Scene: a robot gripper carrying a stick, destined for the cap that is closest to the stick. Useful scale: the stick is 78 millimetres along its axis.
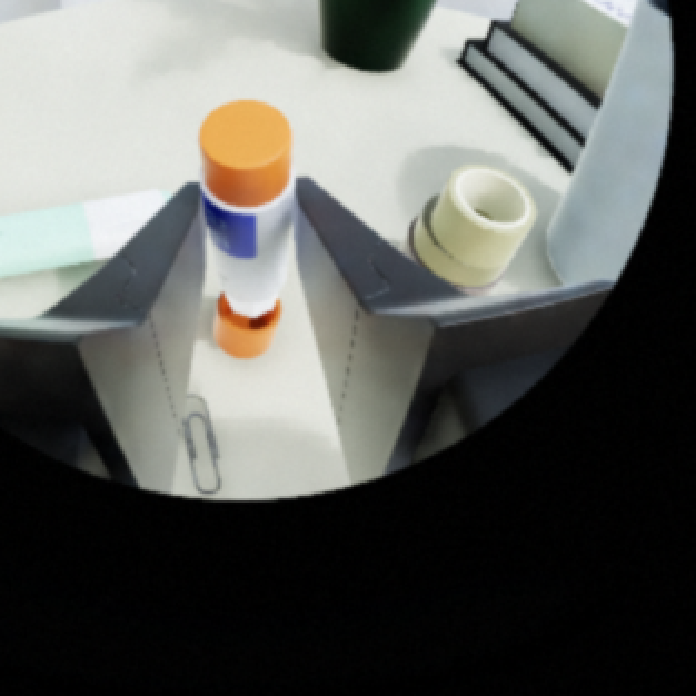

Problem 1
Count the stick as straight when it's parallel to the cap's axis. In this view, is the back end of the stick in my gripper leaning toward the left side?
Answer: Yes

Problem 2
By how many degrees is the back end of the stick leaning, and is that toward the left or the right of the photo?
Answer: 5°, toward the left.

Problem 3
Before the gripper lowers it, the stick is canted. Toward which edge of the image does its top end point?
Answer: Left

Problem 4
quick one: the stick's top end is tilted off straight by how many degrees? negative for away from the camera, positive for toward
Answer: +13°

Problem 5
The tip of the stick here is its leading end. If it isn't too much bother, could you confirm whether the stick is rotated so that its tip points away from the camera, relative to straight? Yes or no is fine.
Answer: Yes
